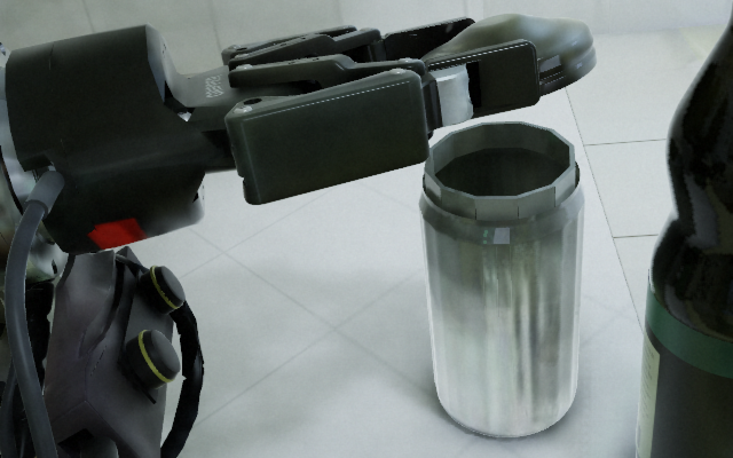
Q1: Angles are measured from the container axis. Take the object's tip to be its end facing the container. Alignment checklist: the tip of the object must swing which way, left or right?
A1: left

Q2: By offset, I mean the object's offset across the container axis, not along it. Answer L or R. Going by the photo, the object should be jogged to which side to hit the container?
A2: L

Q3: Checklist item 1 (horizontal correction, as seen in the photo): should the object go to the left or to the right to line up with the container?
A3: Left

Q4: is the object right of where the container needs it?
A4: yes

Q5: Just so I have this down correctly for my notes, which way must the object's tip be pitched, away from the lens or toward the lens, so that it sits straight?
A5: Away

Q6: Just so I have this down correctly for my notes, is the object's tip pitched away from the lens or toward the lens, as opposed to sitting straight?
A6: Toward
